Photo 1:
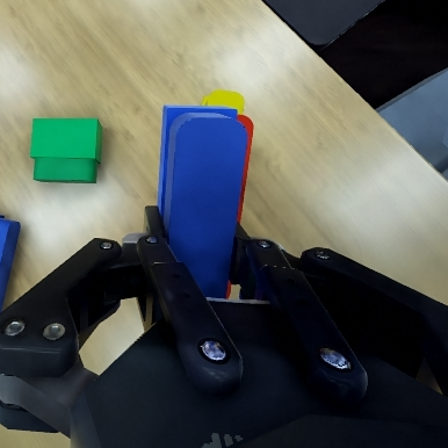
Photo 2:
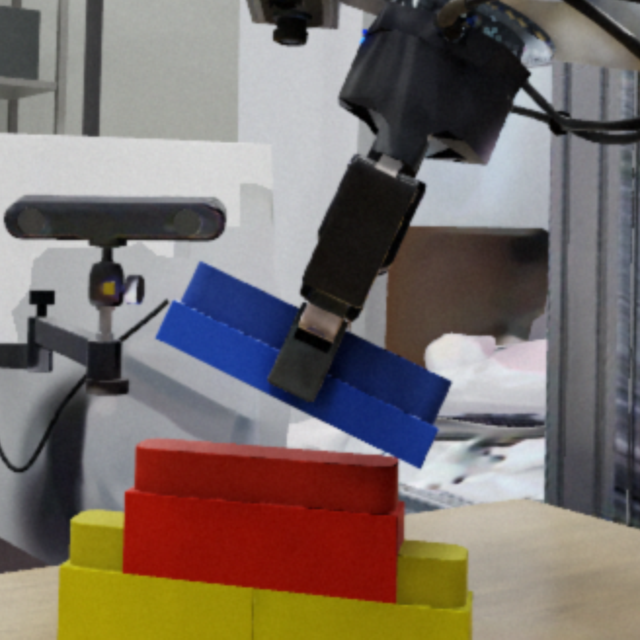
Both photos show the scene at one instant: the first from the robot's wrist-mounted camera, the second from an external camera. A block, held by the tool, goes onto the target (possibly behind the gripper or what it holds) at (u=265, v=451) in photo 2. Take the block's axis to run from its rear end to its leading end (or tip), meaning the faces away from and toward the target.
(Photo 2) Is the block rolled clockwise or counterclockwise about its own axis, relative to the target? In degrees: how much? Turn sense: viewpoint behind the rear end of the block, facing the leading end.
8° counterclockwise

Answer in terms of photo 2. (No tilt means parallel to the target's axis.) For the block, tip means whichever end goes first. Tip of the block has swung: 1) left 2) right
1
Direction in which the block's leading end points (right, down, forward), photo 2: [-0.43, 0.90, -0.07]

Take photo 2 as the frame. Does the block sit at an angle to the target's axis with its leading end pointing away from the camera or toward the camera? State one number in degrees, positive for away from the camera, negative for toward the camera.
-3
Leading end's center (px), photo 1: (184, 220)
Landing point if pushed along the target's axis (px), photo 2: (285, 463)
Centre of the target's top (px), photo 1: (219, 204)
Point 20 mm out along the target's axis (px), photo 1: (227, 203)
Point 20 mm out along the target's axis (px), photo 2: (265, 408)

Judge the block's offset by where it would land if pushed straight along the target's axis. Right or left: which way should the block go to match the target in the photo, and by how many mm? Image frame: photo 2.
Left, 9.3 mm

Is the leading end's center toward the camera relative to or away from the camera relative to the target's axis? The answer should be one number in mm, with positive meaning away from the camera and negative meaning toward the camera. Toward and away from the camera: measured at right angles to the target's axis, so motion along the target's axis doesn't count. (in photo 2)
-25.6

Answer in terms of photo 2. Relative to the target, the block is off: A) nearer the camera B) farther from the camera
A
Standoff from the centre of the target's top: 27.7 mm
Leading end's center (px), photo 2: (286, 400)
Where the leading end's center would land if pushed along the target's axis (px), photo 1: (179, 220)

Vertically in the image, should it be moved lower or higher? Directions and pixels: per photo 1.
Higher

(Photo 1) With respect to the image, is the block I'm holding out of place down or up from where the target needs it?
down
